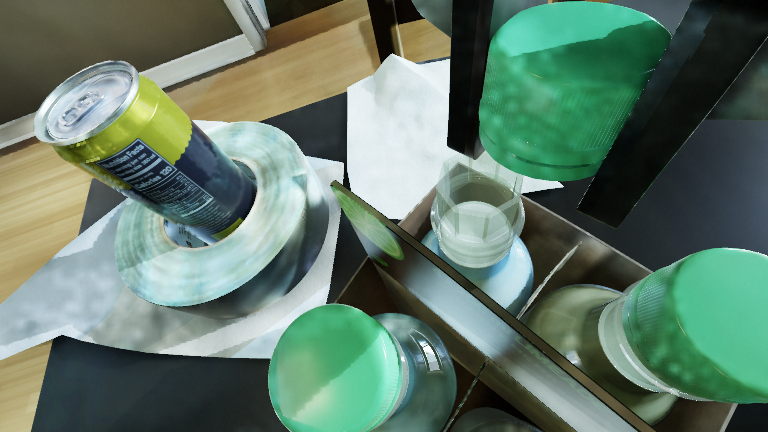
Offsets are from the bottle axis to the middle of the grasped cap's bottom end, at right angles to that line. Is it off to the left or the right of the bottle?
right

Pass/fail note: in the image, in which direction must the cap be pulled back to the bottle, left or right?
Left

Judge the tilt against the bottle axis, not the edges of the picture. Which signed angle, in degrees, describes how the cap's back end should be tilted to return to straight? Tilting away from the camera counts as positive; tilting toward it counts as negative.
-10°

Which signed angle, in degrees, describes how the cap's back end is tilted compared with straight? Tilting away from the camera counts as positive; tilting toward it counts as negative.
+10°
